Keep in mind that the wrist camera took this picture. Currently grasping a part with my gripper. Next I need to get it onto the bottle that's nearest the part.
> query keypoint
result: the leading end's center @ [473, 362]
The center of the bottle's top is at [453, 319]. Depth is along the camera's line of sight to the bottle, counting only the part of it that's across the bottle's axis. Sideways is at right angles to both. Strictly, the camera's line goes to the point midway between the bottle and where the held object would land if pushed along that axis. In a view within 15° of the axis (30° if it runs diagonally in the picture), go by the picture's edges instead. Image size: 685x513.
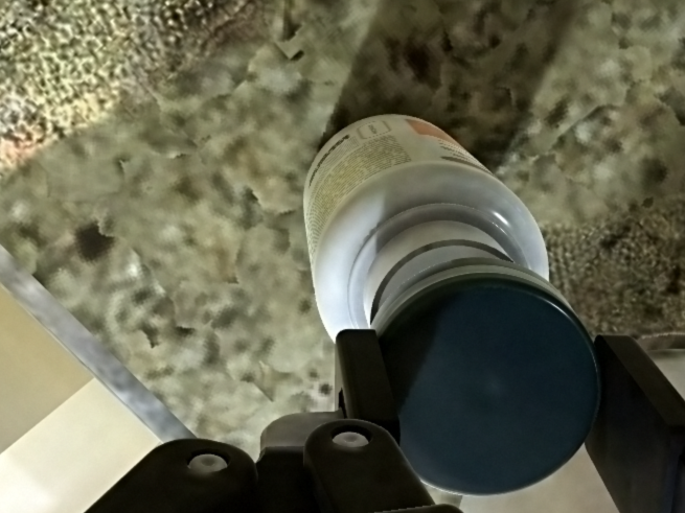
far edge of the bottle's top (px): [489, 387]
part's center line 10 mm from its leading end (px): [481, 385]
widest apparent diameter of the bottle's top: 168 px
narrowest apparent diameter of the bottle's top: 154 px
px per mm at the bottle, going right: 5.3
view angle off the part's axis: 24.4 degrees
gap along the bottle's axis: 9 mm
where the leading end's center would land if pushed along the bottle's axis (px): [463, 343]
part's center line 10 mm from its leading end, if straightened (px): [485, 384]
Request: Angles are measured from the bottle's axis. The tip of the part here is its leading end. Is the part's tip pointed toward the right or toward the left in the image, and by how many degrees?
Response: Toward the right, 3.1°
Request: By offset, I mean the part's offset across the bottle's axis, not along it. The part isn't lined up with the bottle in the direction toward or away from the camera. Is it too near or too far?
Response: Too far
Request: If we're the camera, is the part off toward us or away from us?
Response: away from us
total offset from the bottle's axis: 5 mm
